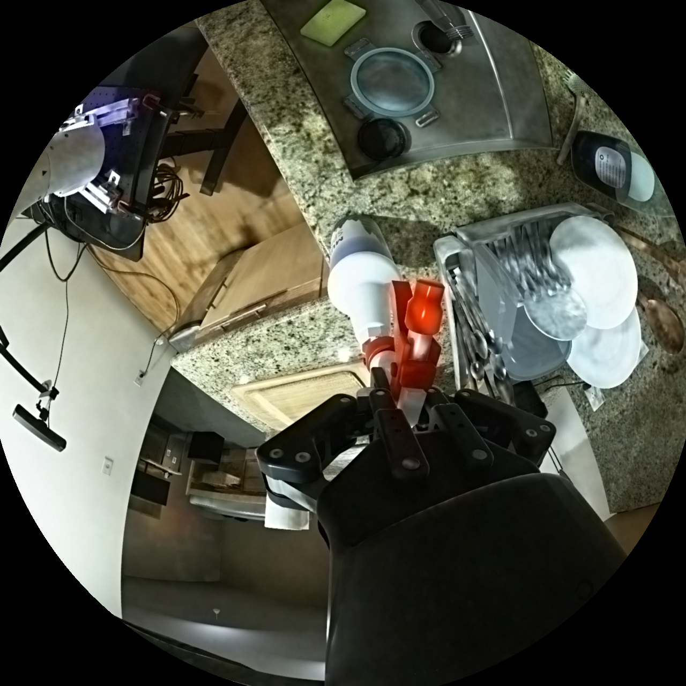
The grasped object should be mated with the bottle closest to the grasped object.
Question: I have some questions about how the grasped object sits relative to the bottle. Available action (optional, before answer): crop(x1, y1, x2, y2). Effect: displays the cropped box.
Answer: crop(290, 280, 470, 460)
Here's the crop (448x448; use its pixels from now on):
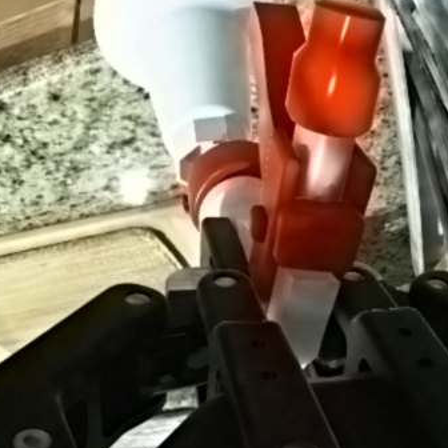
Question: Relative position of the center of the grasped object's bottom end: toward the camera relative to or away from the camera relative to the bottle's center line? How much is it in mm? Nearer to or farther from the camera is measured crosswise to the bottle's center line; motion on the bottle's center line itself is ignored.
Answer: 0.5 mm toward
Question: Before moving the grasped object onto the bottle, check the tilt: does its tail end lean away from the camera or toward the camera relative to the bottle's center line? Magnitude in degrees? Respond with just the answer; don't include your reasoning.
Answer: 20° toward
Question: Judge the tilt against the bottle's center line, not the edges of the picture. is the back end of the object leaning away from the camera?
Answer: no
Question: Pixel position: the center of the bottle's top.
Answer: (212, 167)
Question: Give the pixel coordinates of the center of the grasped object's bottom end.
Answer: (236, 184)
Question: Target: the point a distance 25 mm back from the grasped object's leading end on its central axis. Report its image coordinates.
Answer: (247, 226)
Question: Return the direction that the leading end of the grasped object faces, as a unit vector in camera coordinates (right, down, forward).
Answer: [0.01, -0.46, 0.89]
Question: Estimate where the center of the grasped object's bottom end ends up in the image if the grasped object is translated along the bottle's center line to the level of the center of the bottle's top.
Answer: (232, 162)
